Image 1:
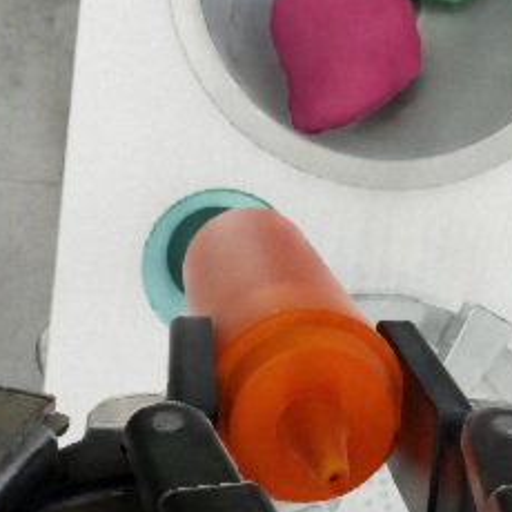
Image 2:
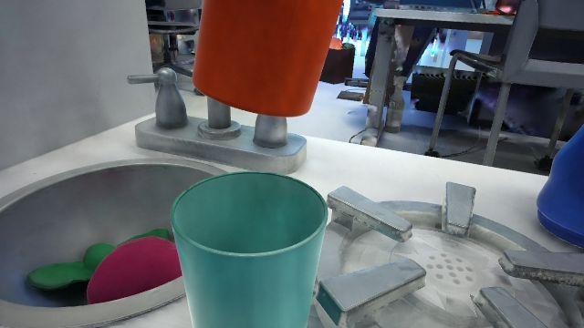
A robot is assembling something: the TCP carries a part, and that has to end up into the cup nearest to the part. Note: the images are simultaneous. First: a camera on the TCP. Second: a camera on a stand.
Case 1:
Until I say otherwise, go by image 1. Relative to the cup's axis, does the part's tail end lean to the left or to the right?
right
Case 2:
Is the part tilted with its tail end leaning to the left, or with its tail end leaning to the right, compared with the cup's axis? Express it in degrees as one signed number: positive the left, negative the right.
-4
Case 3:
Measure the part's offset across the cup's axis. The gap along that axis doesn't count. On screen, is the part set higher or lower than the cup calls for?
higher
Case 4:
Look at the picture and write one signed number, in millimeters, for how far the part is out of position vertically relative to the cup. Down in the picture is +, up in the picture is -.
-2 mm
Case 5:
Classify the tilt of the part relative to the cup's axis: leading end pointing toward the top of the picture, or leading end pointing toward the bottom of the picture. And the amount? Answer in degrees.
up, 12°
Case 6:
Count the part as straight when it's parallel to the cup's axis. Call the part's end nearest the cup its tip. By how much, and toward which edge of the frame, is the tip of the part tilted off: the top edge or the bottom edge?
12° toward the top edge
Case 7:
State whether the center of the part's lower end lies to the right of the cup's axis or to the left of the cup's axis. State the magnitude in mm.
right, 6 mm
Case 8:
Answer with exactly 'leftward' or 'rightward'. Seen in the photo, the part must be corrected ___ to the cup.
leftward
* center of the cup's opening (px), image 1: (221, 268)
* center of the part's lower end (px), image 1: (248, 270)
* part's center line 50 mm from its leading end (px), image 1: (276, 338)
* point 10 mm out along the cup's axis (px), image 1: (222, 271)
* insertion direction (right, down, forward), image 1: [0.01, -0.03, 1.00]
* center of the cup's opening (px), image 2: (251, 204)
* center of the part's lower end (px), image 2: (252, 96)
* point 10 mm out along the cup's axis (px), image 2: (251, 176)
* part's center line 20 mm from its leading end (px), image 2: (268, 23)
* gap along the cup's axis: 32 mm
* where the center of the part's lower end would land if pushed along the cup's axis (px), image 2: (252, 194)
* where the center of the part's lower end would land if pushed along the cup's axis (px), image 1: (242, 262)
